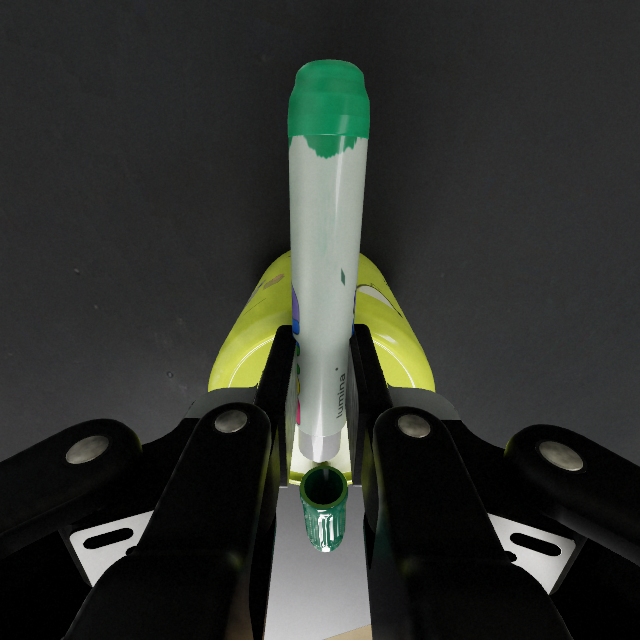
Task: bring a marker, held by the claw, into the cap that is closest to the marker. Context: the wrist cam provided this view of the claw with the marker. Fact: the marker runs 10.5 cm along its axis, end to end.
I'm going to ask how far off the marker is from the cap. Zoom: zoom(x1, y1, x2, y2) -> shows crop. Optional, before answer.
zoom(180, 330, 490, 640)
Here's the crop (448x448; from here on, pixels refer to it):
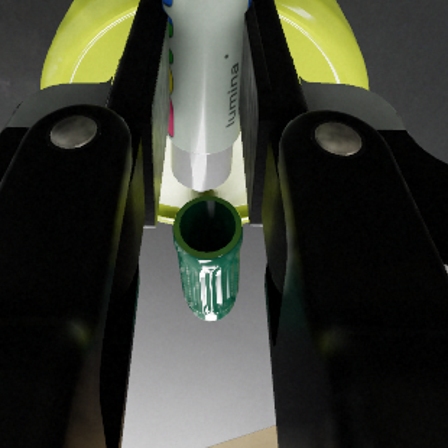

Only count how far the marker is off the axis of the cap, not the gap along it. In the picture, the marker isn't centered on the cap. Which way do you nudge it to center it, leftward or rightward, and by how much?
Rightward, 1.3 mm

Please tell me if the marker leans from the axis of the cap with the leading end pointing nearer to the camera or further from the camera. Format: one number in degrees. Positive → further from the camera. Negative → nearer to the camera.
0

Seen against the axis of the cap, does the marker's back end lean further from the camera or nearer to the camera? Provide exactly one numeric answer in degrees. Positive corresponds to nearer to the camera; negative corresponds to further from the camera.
0

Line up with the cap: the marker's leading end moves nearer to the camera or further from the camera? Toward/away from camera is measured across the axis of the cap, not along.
Further
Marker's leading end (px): (200, 188)
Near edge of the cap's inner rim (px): (209, 252)
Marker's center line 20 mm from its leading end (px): (202, 122)
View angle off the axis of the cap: 36°
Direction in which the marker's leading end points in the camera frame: [-0.02, 0.90, 0.43]

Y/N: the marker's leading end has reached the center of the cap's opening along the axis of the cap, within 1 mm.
No
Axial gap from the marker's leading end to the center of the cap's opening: 21.3 mm
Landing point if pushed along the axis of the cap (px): (203, 248)
